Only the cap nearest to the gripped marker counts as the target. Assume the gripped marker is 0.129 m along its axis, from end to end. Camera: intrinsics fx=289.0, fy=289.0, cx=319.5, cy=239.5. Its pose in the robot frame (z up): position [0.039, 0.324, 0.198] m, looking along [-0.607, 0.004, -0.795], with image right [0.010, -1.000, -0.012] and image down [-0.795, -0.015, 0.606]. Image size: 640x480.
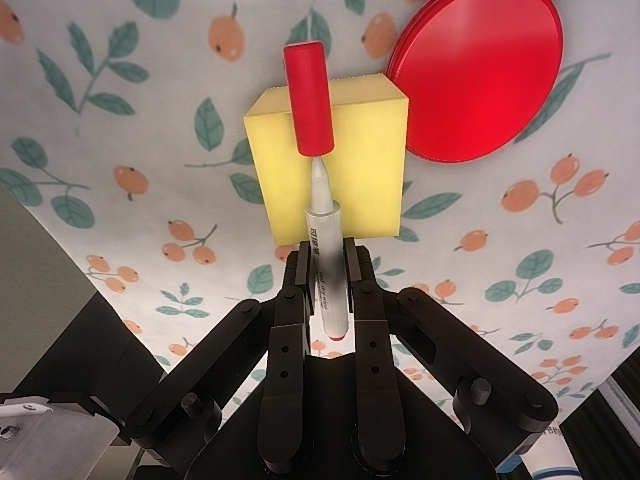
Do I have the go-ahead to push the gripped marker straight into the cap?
Yes. It's lined up and straight, so slide it straight in.
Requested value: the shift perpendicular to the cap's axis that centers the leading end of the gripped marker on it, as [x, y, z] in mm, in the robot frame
[0.0, -0.2, 1.6]
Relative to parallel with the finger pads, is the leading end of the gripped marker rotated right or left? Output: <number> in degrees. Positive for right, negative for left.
0
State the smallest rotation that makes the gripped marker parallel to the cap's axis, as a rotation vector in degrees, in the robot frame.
[0, -1, 1]
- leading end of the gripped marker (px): (316, 155)
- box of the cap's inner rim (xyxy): [301, 144, 331, 156]
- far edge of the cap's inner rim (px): (315, 145)
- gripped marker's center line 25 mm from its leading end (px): (322, 205)
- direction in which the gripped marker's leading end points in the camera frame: [-0.10, -0.79, -0.60]
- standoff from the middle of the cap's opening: 3.0 mm
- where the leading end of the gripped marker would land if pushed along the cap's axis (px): (316, 149)
